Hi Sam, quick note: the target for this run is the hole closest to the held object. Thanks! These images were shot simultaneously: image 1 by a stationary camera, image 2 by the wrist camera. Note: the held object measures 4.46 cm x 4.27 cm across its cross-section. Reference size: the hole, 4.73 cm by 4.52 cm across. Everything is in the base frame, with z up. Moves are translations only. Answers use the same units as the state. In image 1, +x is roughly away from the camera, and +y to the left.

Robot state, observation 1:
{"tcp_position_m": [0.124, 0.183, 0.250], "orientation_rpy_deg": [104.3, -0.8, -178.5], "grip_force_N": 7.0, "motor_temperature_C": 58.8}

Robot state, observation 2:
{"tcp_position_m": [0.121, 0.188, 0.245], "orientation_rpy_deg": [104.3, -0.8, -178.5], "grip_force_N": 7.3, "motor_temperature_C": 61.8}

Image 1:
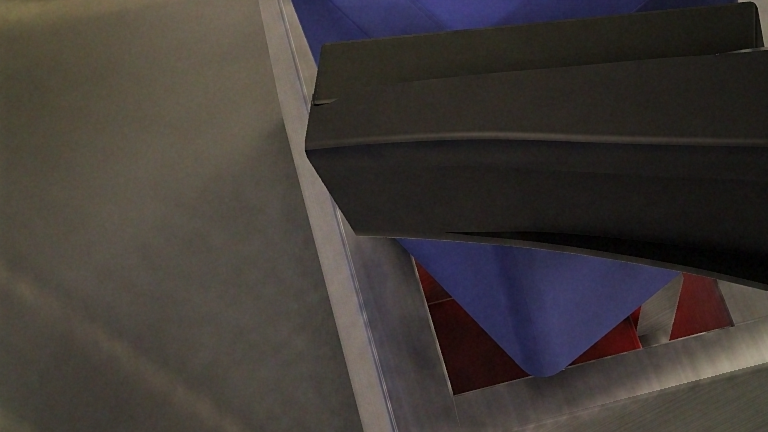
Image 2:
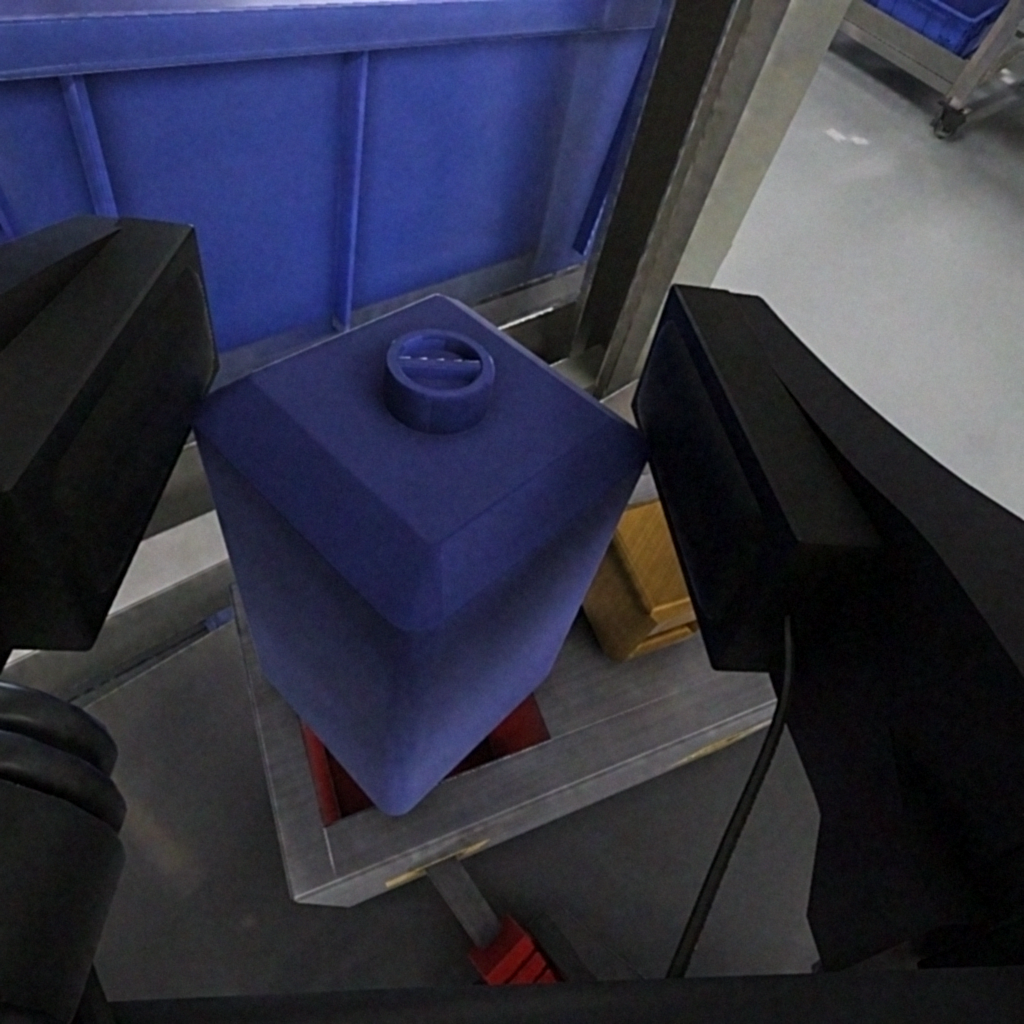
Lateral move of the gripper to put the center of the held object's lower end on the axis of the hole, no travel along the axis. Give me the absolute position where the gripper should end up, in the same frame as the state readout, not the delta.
[0.121, 0.188, 0.245]
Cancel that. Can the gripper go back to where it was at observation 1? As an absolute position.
[0.124, 0.183, 0.250]
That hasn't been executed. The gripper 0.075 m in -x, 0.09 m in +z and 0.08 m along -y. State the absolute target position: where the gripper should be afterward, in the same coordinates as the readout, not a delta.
[0.046, 0.108, 0.335]
